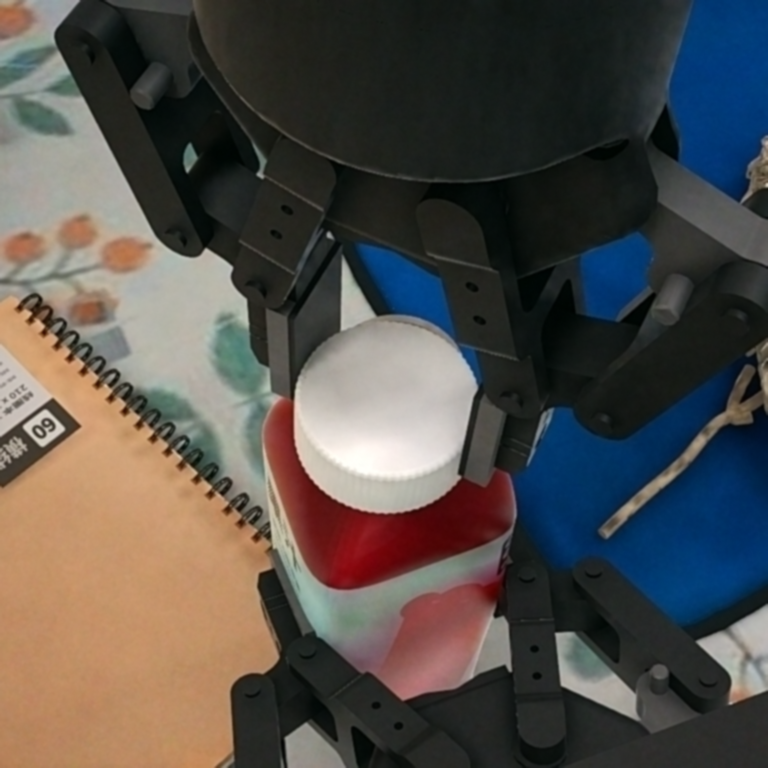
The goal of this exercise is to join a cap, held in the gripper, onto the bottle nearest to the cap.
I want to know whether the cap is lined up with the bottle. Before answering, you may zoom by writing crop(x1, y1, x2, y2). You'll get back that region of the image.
crop(170, 250, 590, 670)
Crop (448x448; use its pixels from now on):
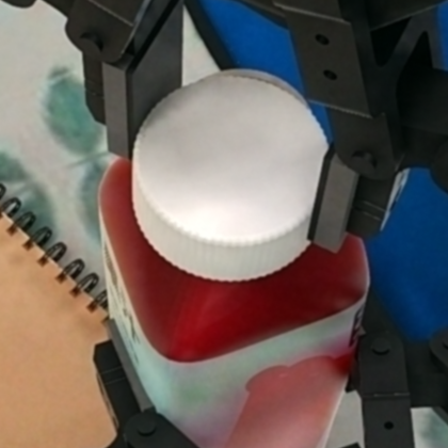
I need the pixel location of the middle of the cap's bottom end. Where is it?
(228, 195)
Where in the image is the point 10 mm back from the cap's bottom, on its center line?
(230, 171)
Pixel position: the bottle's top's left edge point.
(167, 123)
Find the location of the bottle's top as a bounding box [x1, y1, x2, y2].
[168, 67, 316, 195]
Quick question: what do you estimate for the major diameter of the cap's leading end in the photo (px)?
192
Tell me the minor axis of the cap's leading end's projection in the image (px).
166
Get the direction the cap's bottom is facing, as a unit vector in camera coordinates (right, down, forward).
[-0.04, 0.52, 0.85]
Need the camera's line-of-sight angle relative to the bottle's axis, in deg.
30.8
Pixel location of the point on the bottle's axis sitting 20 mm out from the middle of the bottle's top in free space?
(246, 82)
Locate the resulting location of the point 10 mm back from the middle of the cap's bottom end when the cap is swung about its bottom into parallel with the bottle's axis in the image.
(230, 172)
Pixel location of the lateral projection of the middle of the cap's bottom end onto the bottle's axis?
(243, 115)
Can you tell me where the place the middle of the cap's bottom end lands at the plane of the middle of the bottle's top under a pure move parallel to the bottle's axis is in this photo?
(227, 209)
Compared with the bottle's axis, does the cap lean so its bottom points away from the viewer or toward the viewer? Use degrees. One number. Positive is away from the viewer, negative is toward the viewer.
-1.1
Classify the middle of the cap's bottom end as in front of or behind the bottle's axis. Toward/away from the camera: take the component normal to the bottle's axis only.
In front
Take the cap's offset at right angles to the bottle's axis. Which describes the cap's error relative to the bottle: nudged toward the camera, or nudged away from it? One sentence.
It's nudged toward the camera.
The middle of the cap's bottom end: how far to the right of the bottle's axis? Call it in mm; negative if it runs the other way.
-2
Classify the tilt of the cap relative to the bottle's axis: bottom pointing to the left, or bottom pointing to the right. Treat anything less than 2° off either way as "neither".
neither
